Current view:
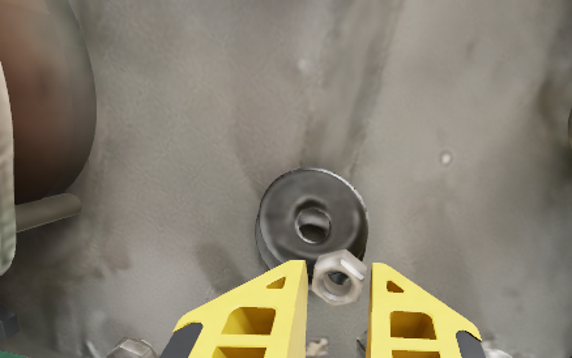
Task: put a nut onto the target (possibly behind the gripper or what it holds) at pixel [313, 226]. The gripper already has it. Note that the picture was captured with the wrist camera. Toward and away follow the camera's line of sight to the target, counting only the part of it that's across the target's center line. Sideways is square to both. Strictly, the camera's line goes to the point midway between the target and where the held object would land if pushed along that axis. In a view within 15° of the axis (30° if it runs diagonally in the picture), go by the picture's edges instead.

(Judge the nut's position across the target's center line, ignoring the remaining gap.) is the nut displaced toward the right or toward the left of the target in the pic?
toward the right
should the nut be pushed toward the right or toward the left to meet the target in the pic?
toward the left
